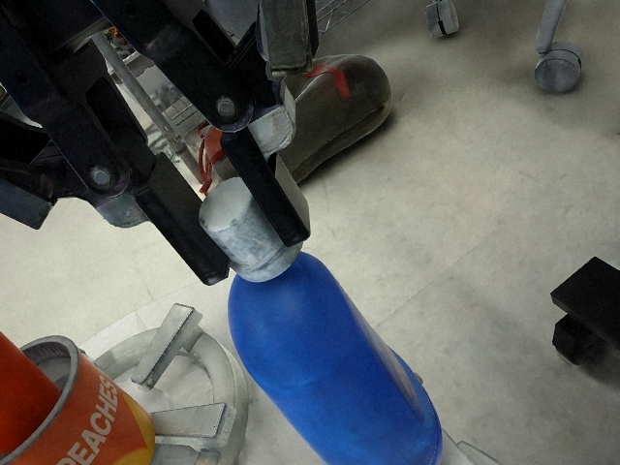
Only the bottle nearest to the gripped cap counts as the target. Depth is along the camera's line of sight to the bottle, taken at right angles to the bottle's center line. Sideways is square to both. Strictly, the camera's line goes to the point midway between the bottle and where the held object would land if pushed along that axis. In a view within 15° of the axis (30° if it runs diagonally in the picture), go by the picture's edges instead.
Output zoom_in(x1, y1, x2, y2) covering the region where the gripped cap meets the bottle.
zoom_in(190, 150, 360, 320)
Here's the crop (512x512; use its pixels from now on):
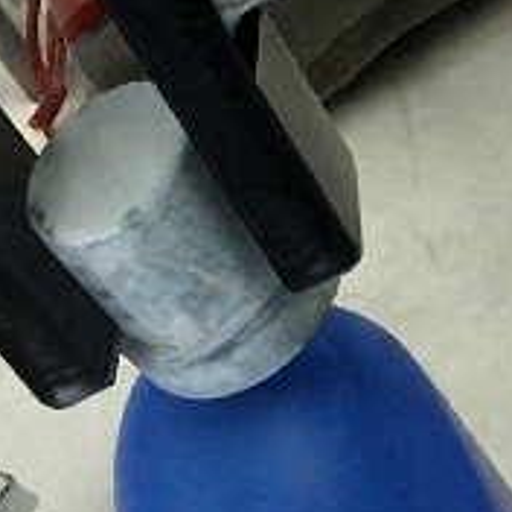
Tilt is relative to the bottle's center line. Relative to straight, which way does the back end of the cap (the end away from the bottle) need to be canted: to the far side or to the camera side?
Far side
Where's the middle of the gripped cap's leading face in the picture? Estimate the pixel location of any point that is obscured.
[238, 292]
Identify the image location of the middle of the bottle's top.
[203, 375]
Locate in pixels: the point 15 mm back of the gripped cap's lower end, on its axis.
[159, 213]
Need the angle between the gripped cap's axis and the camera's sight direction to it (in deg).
47
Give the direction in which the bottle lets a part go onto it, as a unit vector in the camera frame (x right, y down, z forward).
[0.43, 0.65, 0.63]
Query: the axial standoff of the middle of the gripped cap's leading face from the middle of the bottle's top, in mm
5.8
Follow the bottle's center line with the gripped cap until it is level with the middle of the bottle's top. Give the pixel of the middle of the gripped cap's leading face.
[264, 327]
